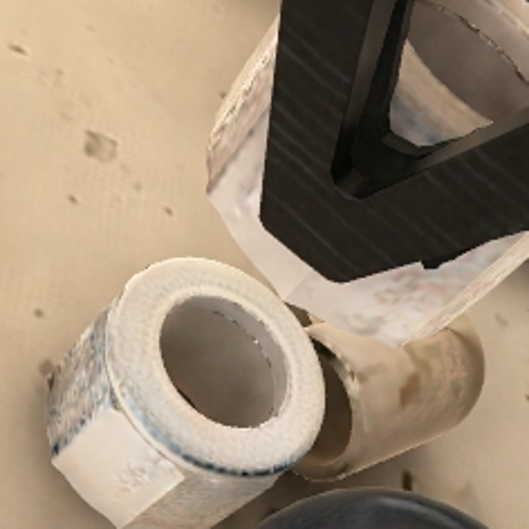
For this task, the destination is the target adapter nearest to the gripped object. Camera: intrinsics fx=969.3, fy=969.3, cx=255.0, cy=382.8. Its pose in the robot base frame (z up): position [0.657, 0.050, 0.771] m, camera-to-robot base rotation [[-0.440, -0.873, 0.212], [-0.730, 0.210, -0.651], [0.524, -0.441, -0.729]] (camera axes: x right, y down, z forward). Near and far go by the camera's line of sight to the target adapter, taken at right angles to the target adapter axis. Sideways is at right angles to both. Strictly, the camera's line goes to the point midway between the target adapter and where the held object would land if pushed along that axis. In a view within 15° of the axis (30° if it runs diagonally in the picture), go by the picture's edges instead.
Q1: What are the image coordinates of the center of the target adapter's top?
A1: (226, 360)

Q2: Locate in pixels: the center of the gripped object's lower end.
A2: (340, 214)

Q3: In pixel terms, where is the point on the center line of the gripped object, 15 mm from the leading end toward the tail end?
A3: (414, 131)

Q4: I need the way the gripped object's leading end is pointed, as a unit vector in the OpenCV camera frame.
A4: [-0.49, 0.50, 0.71]

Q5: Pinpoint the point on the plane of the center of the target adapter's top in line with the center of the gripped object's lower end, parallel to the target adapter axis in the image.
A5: (201, 349)

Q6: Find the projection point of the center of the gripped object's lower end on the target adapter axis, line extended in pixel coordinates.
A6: (369, 229)

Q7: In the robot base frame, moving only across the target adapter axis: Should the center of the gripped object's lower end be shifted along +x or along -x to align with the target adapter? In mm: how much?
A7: 2.6 mm -x

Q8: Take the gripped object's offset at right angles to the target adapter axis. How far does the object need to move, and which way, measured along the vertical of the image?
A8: 3.8 mm toward the bottom

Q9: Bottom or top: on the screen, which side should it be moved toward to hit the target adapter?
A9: bottom

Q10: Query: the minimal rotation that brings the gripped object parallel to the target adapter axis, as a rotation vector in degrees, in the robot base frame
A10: [0, -4, 0]

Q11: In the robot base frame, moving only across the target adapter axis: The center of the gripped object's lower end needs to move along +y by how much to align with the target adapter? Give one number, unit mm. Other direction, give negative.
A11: -3.5

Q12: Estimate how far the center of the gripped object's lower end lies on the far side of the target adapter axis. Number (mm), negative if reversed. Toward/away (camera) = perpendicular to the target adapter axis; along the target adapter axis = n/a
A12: -2.2

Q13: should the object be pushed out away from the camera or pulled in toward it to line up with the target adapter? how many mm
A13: pushed out away from the camera, 2.2 mm

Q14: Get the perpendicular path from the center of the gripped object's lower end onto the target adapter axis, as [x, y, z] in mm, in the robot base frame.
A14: [-2.6, -3.5, 0.0]

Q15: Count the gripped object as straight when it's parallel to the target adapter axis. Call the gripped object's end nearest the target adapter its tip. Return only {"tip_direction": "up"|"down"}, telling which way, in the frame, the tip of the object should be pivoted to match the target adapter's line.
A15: {"tip_direction": "up"}
